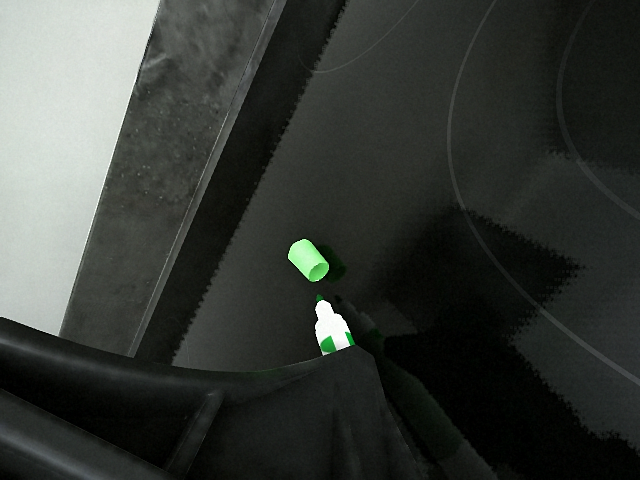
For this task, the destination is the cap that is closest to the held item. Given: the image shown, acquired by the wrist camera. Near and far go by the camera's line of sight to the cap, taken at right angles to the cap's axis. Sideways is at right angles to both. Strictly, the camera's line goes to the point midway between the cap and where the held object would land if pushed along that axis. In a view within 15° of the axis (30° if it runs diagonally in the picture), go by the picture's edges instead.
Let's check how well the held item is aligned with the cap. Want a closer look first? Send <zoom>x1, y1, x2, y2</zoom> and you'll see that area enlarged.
<zoom>270, 240, 370, 340</zoom>
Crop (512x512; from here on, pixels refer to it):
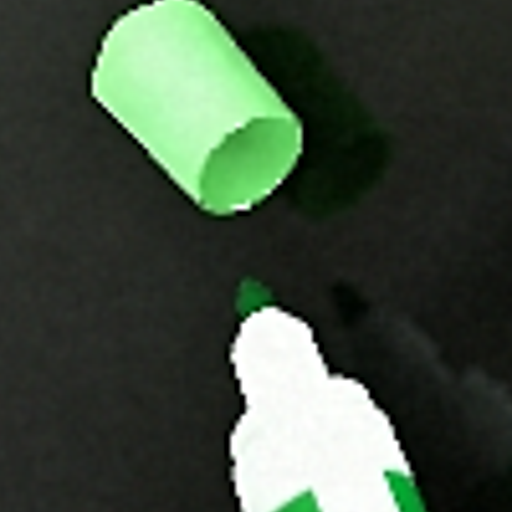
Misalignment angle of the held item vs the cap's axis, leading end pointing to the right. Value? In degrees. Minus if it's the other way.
15
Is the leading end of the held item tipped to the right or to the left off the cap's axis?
right
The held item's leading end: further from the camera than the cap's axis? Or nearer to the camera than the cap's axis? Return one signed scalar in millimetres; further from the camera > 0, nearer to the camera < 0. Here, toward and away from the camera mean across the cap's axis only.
7
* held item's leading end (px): [247, 282]
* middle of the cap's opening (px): [249, 163]
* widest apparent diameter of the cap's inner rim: 119 px
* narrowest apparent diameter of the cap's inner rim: 68 px
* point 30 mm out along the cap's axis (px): [405, 339]
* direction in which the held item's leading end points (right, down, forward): [-0.30, -0.63, 0.72]
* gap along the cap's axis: 8 mm
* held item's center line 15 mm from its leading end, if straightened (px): [320, 373]
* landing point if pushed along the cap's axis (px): [211, 236]
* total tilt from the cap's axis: 16°
